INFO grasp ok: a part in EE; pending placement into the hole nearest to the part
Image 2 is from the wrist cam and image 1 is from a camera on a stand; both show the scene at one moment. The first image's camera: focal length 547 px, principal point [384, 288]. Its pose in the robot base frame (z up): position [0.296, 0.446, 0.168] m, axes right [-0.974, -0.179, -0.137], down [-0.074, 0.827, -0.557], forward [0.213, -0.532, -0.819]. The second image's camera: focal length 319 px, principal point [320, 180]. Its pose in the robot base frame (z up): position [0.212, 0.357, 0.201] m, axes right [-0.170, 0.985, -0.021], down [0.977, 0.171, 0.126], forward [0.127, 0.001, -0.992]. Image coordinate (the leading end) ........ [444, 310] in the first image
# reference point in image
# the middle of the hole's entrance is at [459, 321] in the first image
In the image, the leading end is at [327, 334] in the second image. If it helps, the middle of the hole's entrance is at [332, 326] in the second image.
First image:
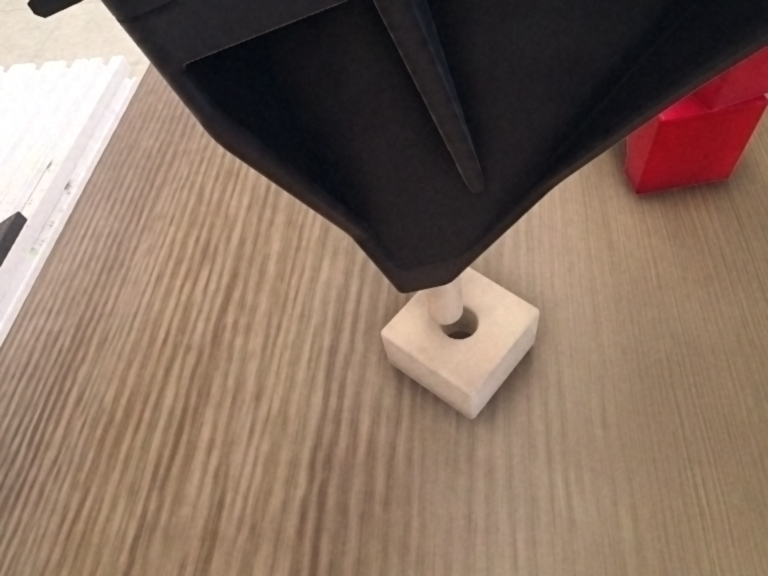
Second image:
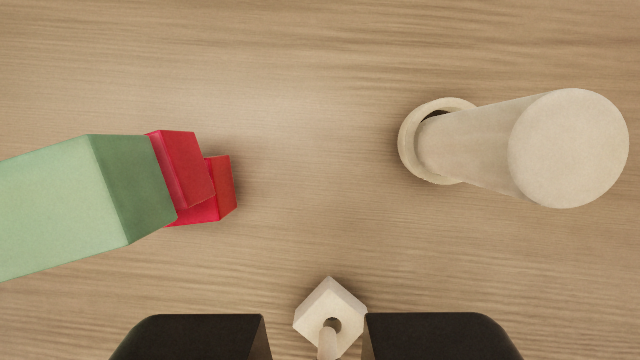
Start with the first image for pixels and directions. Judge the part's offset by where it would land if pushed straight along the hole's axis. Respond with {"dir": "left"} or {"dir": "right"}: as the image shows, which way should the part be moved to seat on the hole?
{"dir": "right"}
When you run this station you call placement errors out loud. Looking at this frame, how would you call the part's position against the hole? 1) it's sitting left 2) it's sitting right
1
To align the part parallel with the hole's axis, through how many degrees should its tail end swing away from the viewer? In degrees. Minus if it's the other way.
-1
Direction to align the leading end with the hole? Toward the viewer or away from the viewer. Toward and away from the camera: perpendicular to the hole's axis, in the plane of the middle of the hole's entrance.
Toward
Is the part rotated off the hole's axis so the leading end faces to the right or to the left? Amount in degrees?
0°
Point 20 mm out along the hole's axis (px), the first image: [456, 276]
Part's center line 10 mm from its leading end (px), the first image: [443, 287]
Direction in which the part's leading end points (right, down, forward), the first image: [0.13, 0.56, 0.82]
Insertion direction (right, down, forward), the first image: [0.14, 0.56, 0.82]
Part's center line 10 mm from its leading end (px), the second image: [327, 346]
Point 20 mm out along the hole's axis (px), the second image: [333, 351]
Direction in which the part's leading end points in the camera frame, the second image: [0.03, -0.12, 0.99]
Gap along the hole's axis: 1.7 mm
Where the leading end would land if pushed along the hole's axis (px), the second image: [327, 332]
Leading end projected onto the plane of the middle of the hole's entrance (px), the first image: [445, 313]
